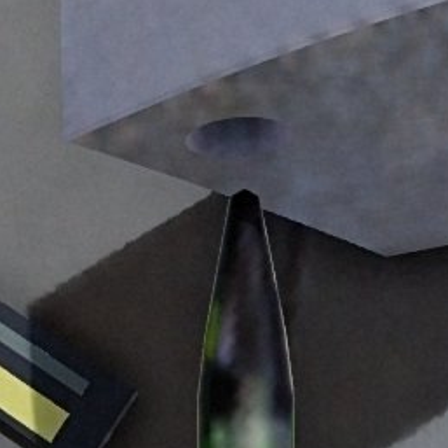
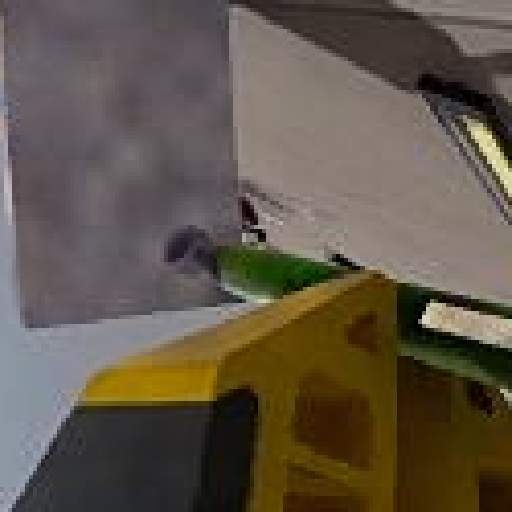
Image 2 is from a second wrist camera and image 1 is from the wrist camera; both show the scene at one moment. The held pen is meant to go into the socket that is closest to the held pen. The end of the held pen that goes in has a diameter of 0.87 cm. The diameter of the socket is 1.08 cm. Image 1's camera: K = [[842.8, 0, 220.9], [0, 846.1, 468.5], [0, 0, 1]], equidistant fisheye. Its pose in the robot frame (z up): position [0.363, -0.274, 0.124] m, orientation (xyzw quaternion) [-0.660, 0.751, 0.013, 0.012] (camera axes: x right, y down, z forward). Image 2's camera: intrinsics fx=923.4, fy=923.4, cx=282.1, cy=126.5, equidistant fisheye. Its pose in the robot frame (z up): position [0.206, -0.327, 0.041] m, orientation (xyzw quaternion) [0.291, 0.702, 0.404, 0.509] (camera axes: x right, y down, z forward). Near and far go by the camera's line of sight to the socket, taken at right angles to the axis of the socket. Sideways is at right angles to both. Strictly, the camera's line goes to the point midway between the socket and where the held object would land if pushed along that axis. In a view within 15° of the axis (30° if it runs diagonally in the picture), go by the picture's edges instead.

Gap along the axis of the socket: 5.3 mm
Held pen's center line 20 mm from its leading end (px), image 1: [246, 386]
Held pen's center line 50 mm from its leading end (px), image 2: [313, 290]
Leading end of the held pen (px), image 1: [244, 187]
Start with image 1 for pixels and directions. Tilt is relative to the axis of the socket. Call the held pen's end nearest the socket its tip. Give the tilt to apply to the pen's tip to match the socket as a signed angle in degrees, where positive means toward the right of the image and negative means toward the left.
-4°
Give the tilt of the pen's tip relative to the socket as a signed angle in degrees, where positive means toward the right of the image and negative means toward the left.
+4°
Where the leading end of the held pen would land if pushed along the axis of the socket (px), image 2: [189, 250]
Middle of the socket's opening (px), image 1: [238, 138]
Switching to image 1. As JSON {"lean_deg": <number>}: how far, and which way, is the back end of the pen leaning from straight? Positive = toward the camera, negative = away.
{"lean_deg": -5}
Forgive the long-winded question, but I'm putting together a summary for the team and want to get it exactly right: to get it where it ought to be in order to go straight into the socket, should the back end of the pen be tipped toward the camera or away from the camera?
Toward
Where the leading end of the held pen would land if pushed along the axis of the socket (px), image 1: [240, 139]
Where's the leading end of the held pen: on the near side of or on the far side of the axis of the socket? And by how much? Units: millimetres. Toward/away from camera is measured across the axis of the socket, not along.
Far side, 0.3 mm
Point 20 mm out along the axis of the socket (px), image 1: [255, 330]
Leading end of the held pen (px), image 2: [196, 254]
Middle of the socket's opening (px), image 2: [189, 251]
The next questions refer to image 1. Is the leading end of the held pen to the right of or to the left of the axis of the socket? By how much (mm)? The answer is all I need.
Right, 0.1 mm
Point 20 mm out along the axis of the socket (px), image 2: [216, 268]
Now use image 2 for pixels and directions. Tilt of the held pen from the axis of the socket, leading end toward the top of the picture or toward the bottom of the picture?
Down
